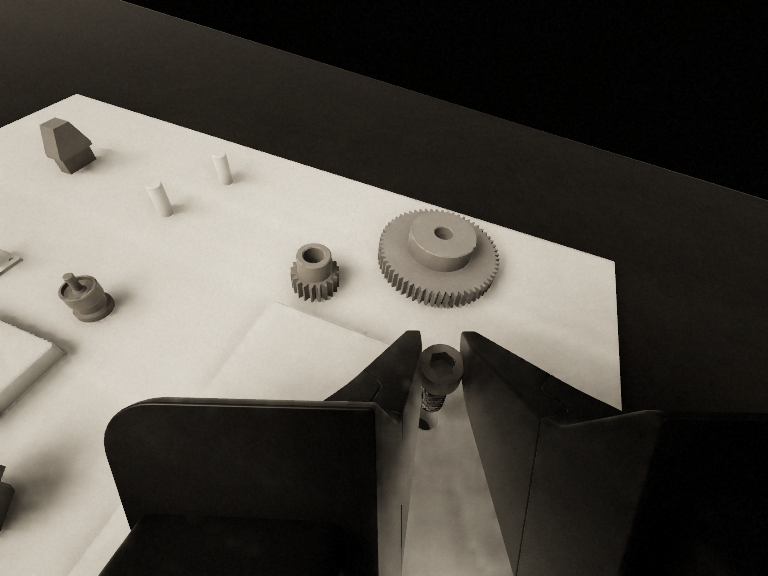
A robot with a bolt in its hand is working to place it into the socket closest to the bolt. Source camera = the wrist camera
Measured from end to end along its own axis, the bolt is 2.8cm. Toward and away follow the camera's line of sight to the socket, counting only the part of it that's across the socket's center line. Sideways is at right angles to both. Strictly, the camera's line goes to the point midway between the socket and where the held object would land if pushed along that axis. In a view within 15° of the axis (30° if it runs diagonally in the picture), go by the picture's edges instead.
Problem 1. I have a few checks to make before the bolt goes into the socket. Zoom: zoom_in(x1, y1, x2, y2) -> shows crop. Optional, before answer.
zoom_in(380, 360, 490, 470)
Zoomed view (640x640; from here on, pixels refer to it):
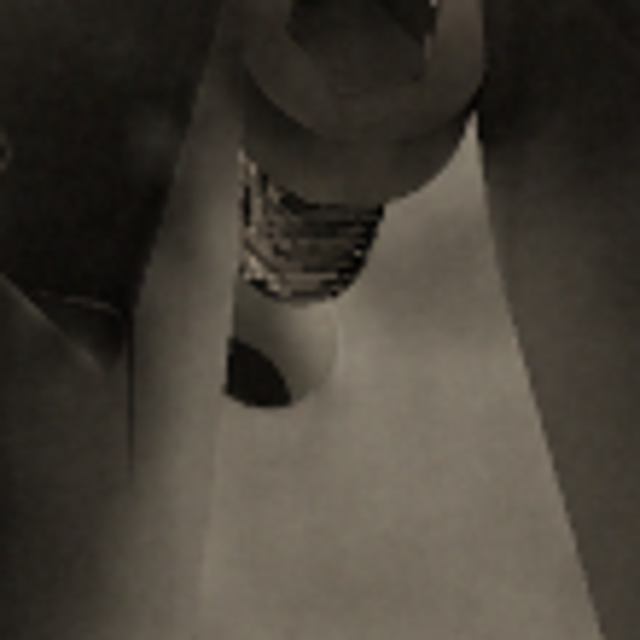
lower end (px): (297, 236)
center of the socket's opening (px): (263, 330)
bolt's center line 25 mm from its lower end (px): (353, 48)
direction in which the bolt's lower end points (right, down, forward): [-0.01, 0.61, 0.79]
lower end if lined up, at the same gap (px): (292, 275)
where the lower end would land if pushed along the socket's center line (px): (269, 292)
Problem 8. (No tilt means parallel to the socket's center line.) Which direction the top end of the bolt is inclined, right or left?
It is inclined to the left.
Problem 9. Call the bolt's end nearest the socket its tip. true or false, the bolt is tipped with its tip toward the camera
false
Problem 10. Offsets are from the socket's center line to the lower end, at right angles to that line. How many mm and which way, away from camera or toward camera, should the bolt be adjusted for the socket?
2 mm toward the camera.
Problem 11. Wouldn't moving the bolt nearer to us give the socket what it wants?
Yes
